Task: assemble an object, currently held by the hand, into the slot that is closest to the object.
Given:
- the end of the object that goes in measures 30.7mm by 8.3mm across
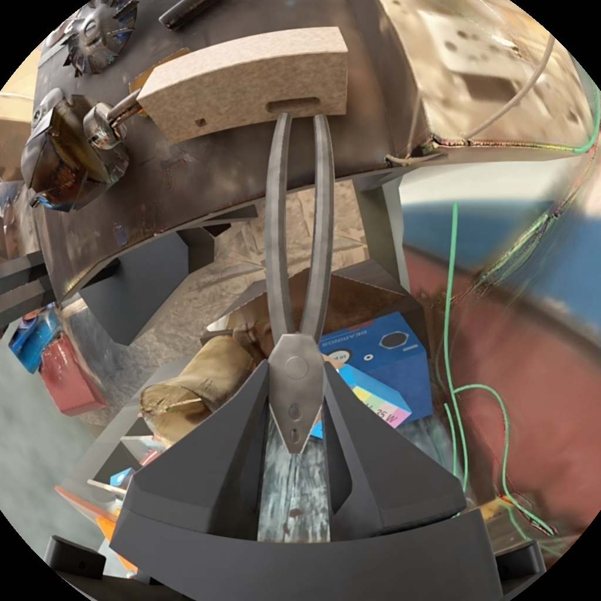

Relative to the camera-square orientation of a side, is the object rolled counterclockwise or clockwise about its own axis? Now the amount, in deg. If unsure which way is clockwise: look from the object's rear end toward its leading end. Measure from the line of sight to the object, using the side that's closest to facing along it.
1.5° clockwise
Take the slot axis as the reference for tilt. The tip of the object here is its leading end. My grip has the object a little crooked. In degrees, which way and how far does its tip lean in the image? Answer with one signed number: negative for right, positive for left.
-3.6°
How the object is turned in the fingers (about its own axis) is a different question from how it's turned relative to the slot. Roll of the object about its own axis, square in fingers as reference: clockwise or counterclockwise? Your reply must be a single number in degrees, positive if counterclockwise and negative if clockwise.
-1.1
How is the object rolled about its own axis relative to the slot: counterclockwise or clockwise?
clockwise
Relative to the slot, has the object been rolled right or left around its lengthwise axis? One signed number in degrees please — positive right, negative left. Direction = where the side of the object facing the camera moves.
8.3
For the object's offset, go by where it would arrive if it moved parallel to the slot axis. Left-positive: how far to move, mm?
4.9 mm
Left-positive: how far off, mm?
-4.9 mm
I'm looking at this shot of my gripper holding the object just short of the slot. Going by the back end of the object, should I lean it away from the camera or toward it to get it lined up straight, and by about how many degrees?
Toward the camera, 6.6°
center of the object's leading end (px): (302, 116)
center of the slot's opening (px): (293, 104)
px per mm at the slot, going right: 1.8
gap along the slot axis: 11.4 mm
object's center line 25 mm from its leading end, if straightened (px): (304, 149)
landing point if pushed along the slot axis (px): (301, 104)
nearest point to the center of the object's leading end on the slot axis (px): (293, 117)
